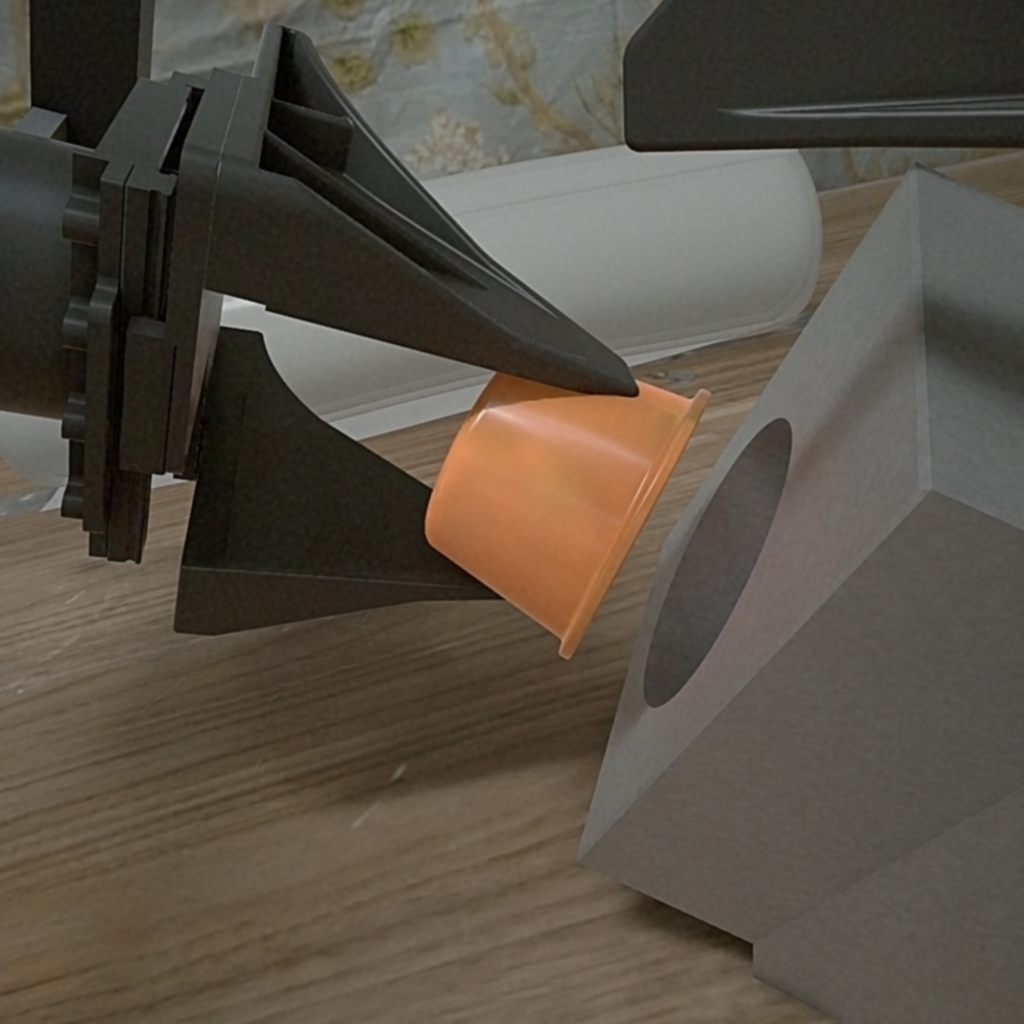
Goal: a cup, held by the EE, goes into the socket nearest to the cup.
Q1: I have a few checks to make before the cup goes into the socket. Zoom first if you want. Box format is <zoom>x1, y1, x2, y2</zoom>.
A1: <zoom>400, 270, 930, 800</zoom>
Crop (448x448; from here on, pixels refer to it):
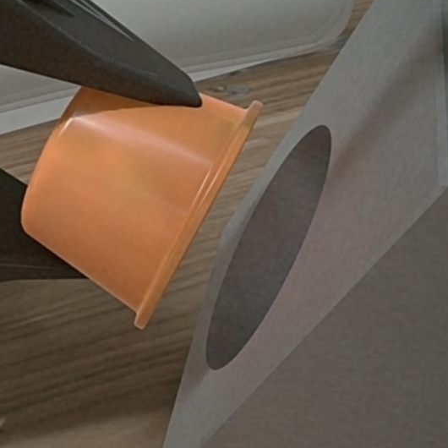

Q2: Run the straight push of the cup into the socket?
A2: No. Swing the cup's tail end 4° toward the bottom of the picture and 6° nearer to the camera, pivoting on its leading end. Then guide it straight in.
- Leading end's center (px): x=202, y=218
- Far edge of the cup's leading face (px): x=200, y=218
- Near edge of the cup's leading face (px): x=205, y=217
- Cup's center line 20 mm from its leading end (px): x=131, y=180
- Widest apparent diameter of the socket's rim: 269 px
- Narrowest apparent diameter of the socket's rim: 59 px
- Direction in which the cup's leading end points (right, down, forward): [0.87, 0.47, -0.12]
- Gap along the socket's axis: 16.4 mm
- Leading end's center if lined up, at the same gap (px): x=202, y=218
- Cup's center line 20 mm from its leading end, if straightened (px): x=128, y=184
